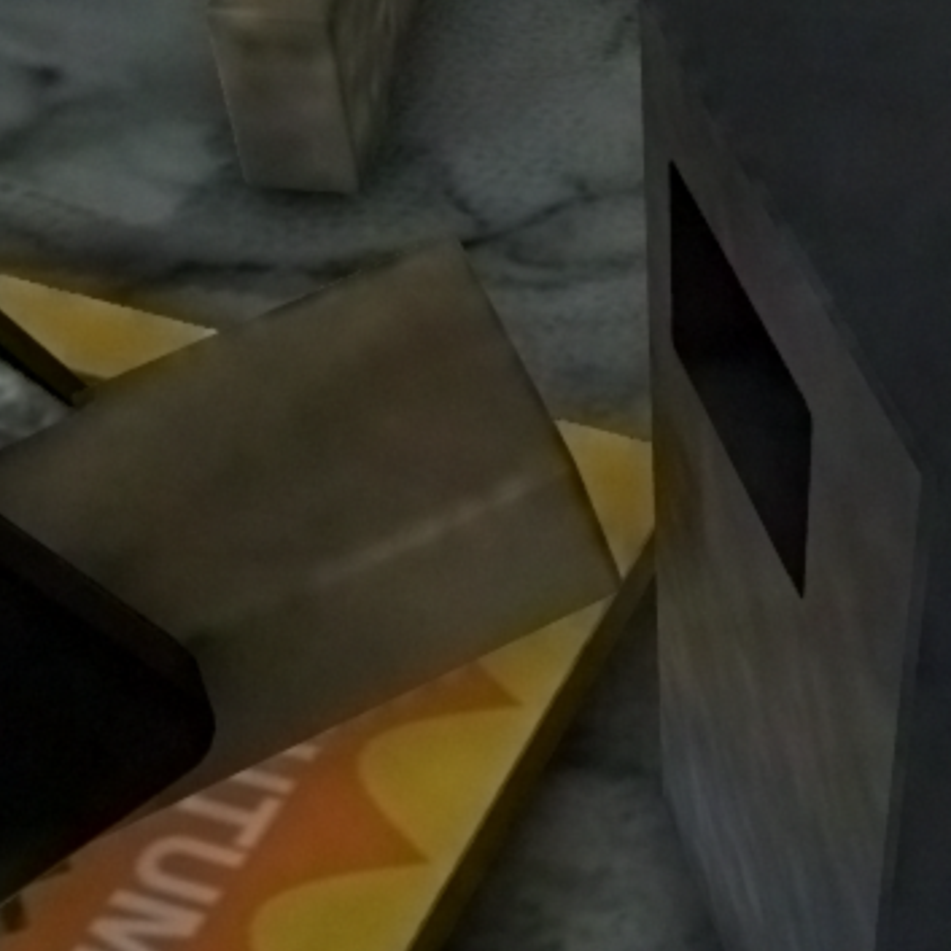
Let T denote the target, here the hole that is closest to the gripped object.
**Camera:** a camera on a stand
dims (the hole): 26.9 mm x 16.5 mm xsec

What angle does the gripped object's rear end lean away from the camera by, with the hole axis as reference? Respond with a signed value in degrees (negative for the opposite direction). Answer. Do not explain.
7

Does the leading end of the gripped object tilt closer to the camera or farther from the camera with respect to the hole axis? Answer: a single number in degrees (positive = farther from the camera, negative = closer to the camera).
-7

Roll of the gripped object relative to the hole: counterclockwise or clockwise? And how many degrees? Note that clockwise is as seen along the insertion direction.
4° clockwise

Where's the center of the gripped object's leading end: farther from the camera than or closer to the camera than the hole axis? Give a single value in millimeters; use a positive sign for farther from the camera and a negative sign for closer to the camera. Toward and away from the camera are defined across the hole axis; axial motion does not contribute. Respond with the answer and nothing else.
21

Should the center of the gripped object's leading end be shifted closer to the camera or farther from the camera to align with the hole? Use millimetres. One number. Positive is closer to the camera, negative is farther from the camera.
21

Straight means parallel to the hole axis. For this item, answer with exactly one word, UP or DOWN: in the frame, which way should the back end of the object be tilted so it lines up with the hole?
UP

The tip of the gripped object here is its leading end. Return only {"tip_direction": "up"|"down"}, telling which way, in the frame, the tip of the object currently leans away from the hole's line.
{"tip_direction": "up"}

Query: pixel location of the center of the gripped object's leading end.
(540, 408)

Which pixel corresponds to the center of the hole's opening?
(735, 375)

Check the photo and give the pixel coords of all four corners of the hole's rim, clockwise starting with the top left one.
(668, 152), (813, 413), (804, 606), (672, 344)

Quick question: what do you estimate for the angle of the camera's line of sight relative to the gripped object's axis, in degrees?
87

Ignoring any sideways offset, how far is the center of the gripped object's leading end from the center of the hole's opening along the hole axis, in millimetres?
9 mm

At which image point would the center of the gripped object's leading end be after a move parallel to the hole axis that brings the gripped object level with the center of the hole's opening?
(664, 383)

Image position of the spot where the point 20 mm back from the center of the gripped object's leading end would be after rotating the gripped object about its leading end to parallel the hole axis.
(253, 468)

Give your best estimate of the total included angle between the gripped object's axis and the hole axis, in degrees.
14

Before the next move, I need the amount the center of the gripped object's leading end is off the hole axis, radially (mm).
21
